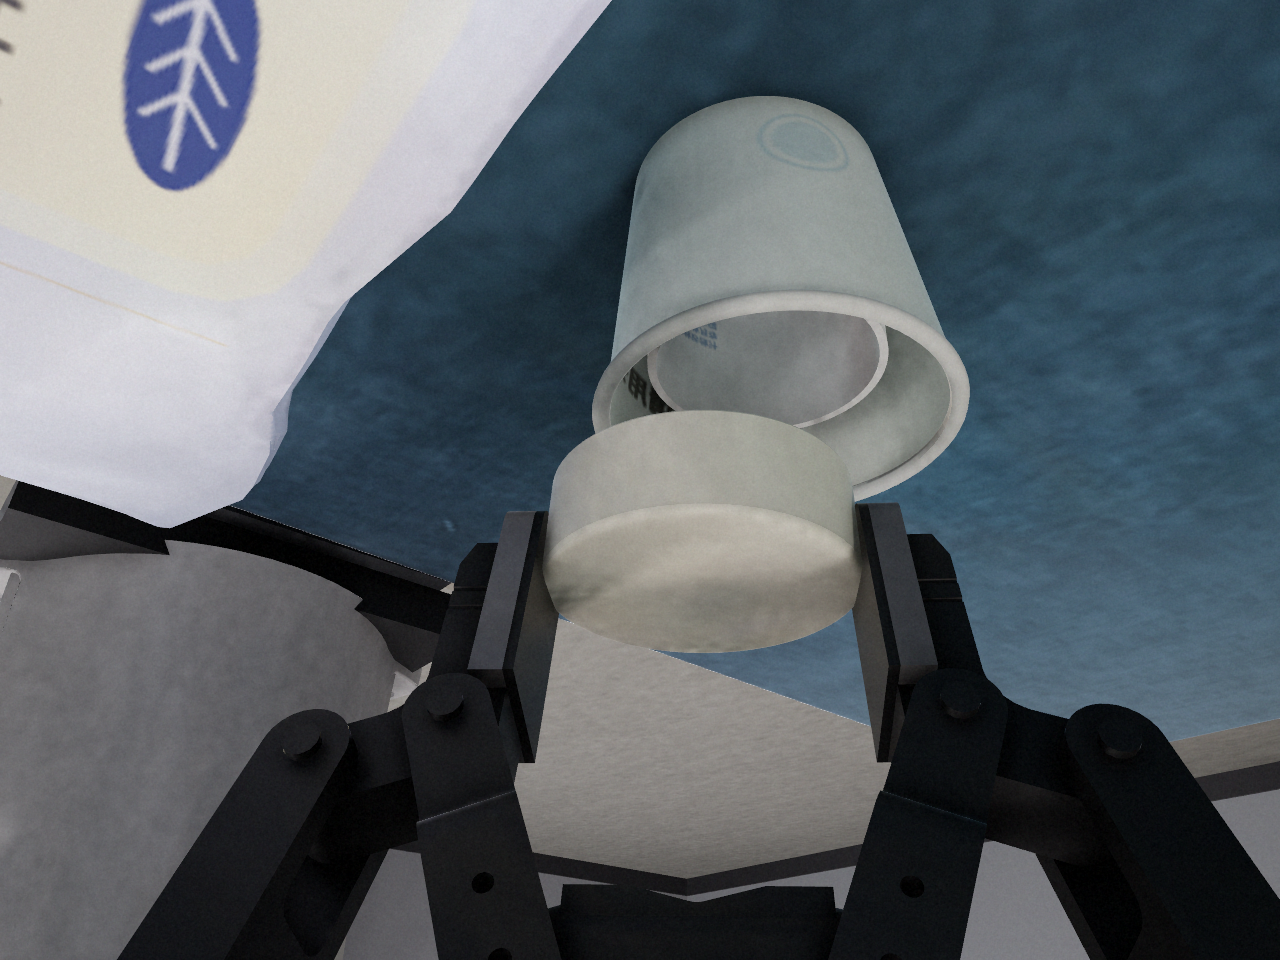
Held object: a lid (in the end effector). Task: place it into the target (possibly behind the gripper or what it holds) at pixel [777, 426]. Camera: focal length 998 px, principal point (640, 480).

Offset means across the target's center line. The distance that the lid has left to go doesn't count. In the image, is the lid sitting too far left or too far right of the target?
Left
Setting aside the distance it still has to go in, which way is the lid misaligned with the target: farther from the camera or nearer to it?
Nearer
